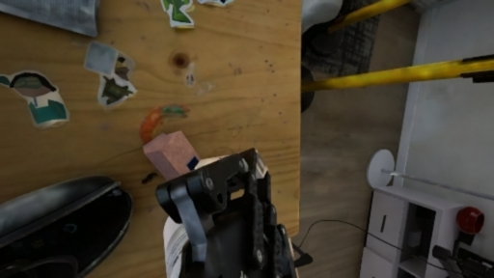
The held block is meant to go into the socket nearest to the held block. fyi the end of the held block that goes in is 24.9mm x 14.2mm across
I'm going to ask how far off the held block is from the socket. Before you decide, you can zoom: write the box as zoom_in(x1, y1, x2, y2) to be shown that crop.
zoom_in(150, 90, 290, 230)
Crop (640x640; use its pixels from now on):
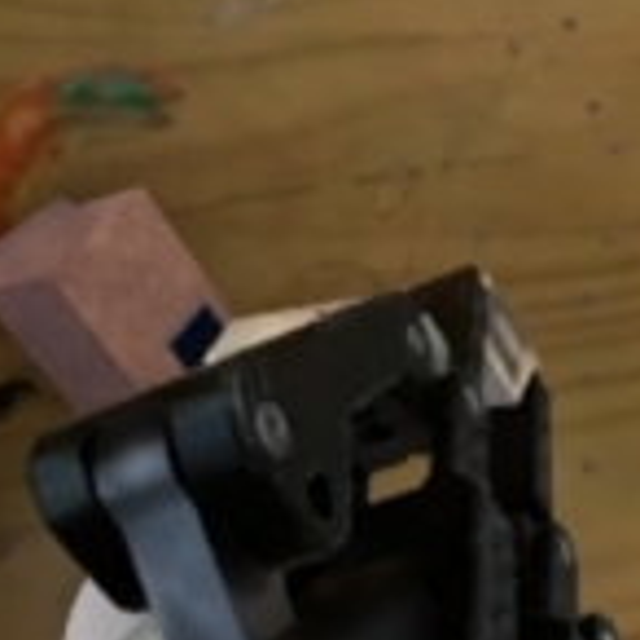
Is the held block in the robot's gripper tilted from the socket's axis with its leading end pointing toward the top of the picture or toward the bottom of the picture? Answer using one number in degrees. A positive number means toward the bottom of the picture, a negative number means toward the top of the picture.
1
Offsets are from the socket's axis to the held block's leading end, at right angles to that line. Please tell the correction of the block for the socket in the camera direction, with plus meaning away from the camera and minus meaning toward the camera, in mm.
+3.3 mm
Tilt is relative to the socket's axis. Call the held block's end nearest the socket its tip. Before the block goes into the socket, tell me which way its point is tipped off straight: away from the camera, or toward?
Toward
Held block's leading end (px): (245, 376)
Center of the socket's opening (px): (216, 363)
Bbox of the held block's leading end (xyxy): [201, 319, 285, 432]
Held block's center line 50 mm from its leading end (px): (407, 354)
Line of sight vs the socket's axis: 40 deg
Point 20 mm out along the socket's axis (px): (270, 357)
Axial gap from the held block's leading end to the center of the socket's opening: 13.9 mm
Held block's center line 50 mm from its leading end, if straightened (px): (402, 360)
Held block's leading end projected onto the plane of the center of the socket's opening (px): (208, 379)
